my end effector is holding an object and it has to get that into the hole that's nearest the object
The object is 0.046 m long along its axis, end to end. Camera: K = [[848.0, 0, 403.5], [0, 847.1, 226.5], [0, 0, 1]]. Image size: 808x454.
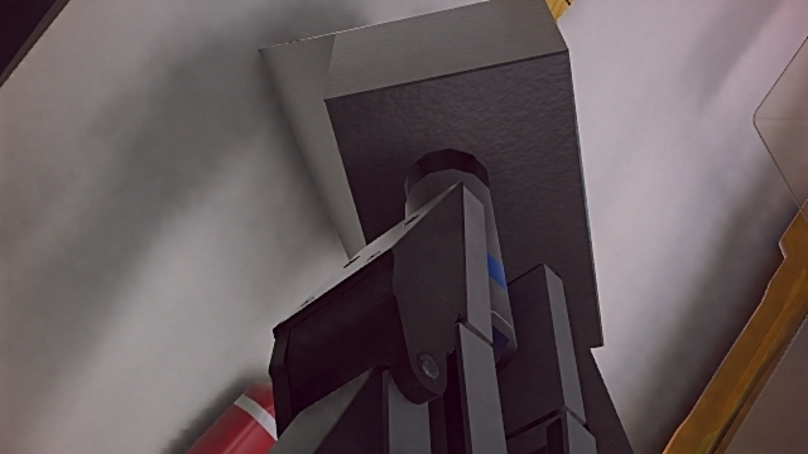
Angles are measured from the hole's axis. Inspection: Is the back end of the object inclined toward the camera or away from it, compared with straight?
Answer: The back end is inclined 3.4° away from the camera.

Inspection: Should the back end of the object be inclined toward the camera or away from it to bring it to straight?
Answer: The back end should be inclined 3.4° toward the camera.

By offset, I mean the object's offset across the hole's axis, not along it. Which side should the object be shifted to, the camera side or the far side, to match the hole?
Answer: The far side, 2.5 mm.

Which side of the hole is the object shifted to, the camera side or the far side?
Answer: The camera side, 2.5 mm.
